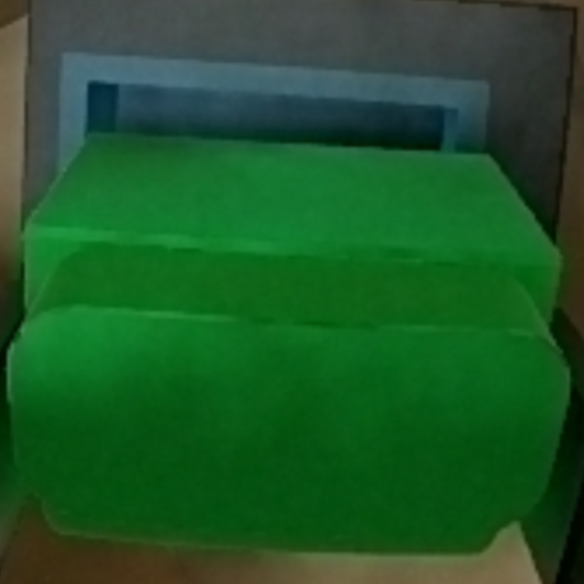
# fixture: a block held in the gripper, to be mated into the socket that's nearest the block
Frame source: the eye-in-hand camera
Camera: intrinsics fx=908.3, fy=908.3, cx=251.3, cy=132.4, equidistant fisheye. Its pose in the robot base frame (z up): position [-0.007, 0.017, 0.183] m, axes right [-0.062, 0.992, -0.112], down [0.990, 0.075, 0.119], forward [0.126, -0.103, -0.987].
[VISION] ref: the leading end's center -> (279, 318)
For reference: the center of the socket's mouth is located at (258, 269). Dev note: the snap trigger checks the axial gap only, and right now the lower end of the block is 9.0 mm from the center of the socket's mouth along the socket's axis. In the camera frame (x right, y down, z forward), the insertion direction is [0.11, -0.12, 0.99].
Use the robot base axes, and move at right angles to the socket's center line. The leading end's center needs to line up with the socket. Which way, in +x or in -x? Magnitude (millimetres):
5.2 mm -x

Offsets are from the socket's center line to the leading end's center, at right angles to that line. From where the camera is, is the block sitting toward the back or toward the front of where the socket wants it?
back

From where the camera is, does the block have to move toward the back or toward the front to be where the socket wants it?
front

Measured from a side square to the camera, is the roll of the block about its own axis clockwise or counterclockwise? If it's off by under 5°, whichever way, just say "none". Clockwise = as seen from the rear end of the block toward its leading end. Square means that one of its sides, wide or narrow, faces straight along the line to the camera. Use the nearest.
none

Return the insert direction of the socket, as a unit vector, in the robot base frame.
[0.00, 0.00, -1.00]

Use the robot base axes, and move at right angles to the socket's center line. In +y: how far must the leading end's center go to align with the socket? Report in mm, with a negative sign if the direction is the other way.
-4.7

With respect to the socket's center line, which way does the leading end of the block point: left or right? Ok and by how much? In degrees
7.1° left

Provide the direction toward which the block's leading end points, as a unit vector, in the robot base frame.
[-0.15, -0.09, -0.98]

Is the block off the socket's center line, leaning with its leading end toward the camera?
yes

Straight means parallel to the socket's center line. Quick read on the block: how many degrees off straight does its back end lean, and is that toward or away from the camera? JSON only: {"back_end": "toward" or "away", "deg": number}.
{"back_end": "away", "deg": 7.5}

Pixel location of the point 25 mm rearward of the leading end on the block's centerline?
(279, 403)

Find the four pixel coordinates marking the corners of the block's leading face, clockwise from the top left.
(89, 131), (491, 154), (440, 468), (96, 450)

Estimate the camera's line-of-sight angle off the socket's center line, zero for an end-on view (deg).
16.6

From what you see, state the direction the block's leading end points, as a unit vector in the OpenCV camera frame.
[0.03, -0.28, 0.96]

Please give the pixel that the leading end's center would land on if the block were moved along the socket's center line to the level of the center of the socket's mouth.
(284, 301)
